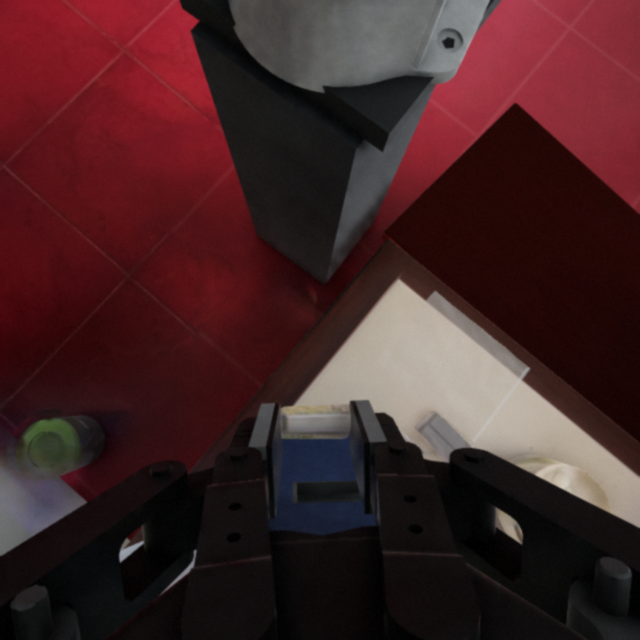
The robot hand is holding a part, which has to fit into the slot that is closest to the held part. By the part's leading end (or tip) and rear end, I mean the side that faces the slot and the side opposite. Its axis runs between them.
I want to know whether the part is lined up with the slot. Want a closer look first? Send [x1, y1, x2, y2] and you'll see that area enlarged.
[230, 360, 420, 550]
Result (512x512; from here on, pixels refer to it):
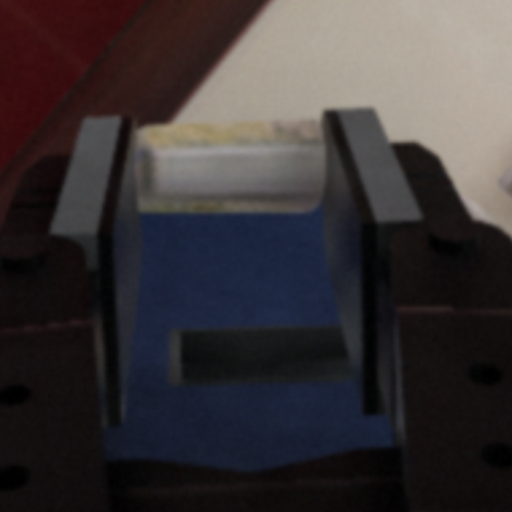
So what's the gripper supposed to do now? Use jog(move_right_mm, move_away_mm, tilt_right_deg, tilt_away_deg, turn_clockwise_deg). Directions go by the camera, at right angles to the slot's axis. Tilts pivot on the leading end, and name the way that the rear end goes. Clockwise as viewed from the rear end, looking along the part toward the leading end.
jog(7.8, 8.5, 0, 2, 2)
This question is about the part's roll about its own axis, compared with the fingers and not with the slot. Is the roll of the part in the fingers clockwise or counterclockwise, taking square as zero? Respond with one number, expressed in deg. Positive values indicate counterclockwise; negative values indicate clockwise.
2
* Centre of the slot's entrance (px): (279, 353)
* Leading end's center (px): (227, 203)
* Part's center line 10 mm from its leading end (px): (227, 143)
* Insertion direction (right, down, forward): [-0.01, 0.93, 0.37]
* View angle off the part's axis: 51°
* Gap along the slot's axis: 34.4 mm
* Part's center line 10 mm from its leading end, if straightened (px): (227, 141)
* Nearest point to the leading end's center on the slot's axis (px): (283, 167)
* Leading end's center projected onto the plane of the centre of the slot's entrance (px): (227, 395)
